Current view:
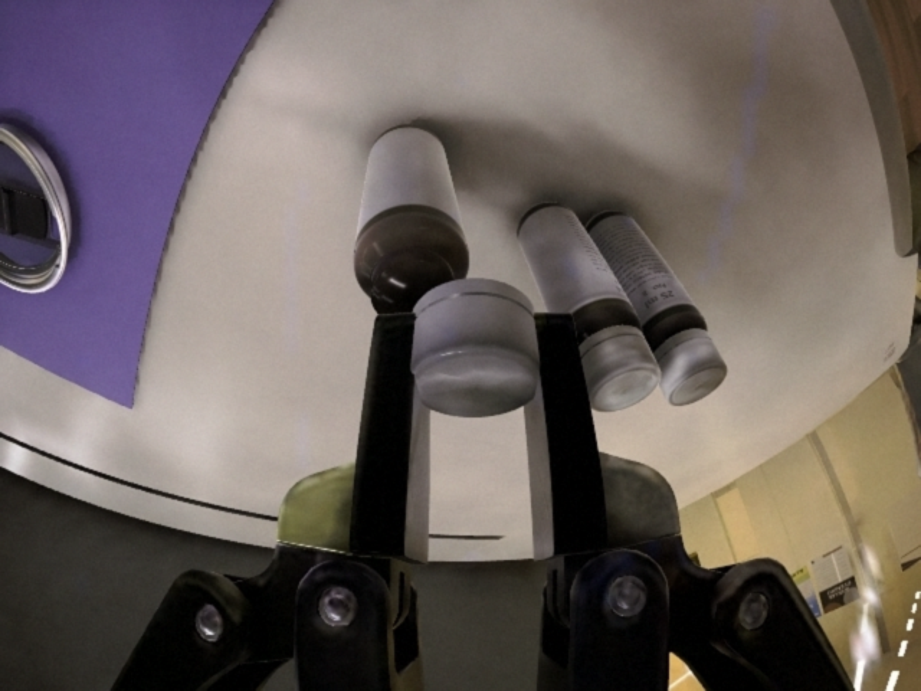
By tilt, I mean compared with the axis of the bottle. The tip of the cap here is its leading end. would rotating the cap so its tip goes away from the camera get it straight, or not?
yes
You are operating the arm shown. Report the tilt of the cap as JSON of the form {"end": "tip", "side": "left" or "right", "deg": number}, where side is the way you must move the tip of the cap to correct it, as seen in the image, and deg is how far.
{"end": "tip", "side": "left", "deg": 6.8}
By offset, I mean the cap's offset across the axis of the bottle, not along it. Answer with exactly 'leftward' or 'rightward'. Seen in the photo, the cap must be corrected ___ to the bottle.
leftward
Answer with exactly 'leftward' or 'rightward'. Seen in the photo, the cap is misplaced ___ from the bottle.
rightward
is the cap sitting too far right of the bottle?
yes
